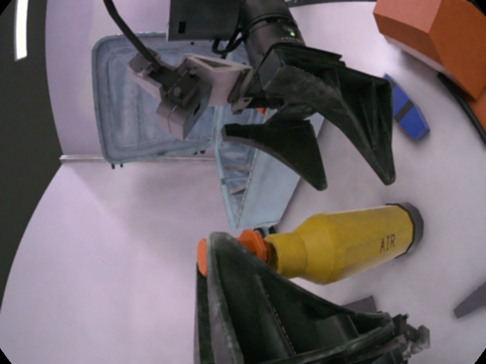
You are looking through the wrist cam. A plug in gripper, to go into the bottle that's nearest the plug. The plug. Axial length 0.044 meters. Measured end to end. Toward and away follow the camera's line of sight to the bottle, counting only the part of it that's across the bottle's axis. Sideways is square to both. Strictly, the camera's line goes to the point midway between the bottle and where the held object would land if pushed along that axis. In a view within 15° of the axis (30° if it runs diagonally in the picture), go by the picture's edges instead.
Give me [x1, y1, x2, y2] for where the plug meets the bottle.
[160, 180, 300, 320]
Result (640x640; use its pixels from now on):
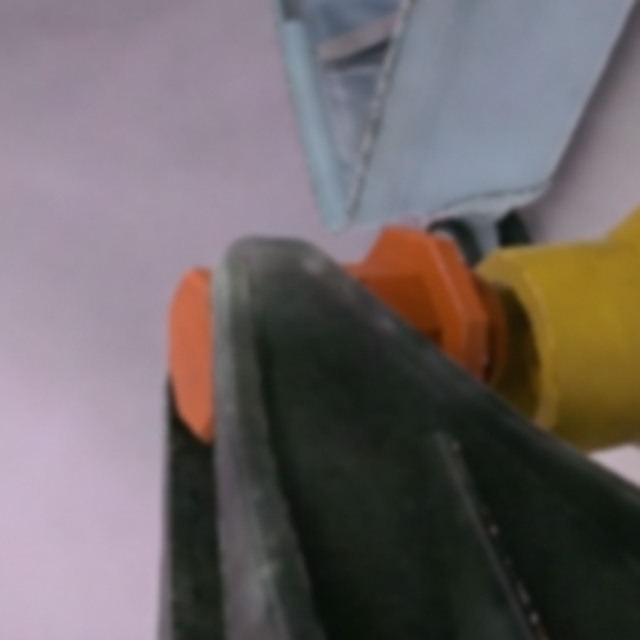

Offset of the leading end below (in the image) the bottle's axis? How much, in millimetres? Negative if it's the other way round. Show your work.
Leading end at (470, 331), bottle at (504, 360)
Gap along the axis ≈ 5.0 mm
Pushed straight in, it lands at (500, 328)
Its miss has a component of 32.9 px toward the top of the picture
Scale that way ≈ 6.32 px/mm
Offset = 32.9 / 6.32 = 5.2 mm
Answer: -5.2

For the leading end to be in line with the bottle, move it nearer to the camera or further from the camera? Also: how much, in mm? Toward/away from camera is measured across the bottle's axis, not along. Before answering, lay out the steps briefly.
Leading end at (470, 331), bottle at (504, 360)
Gap along the axis ≈ 5.0 mm
Pushed straight in, it lands at (500, 328)
Its miss has a component of 0.2 px further from the camera
Scale that way ≈ 2.54 px/mm
Offset = 0.2 / 2.54 = 0.1 mm
Answer: Nearer, 0.1 mm

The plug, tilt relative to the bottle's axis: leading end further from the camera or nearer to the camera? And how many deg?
Further, 13 deg

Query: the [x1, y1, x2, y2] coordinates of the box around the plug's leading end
[434, 266, 511, 396]

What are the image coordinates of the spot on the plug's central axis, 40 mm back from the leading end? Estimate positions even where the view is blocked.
(222, 353)

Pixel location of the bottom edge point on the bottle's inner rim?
(513, 437)

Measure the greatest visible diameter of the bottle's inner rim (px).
154 px

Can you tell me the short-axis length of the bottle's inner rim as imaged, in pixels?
62 px

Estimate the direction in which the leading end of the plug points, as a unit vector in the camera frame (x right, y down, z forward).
[0.87, 0.09, 0.48]

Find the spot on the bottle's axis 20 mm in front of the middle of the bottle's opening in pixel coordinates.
(380, 376)

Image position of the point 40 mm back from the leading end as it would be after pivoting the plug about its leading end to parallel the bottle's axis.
(208, 355)
